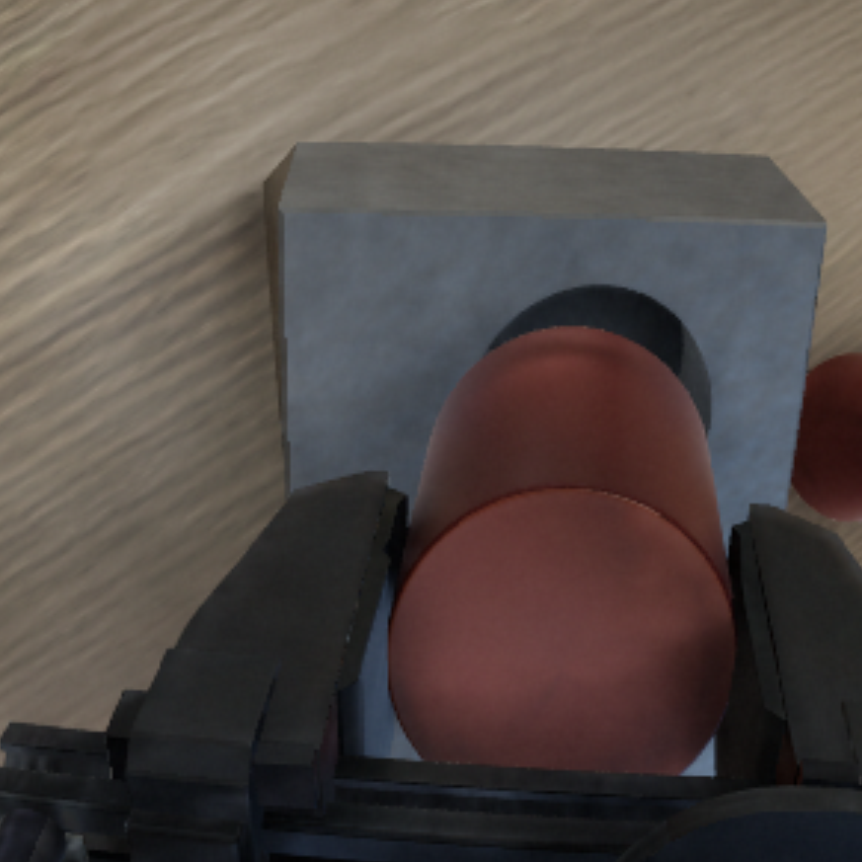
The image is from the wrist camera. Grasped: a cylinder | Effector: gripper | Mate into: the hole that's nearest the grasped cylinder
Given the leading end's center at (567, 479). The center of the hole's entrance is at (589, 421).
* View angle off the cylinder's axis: 28 degrees
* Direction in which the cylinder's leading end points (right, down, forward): [-0.02, -0.44, 0.90]
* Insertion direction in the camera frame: [-0.12, -0.45, 0.88]
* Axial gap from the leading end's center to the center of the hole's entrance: 29.8 mm
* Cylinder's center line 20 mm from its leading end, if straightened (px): (586, 564)
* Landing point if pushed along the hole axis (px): (545, 380)
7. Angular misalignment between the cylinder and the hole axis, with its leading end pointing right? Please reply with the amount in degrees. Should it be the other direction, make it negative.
6
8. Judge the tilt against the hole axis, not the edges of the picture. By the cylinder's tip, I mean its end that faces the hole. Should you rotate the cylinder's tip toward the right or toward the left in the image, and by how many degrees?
Toward the left, 6°
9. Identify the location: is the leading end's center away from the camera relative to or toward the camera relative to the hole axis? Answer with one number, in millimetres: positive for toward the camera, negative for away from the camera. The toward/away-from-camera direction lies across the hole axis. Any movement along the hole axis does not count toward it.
8.2
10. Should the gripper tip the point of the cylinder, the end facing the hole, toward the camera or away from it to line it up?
Toward the camera
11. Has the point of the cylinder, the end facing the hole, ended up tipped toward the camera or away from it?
Away from it
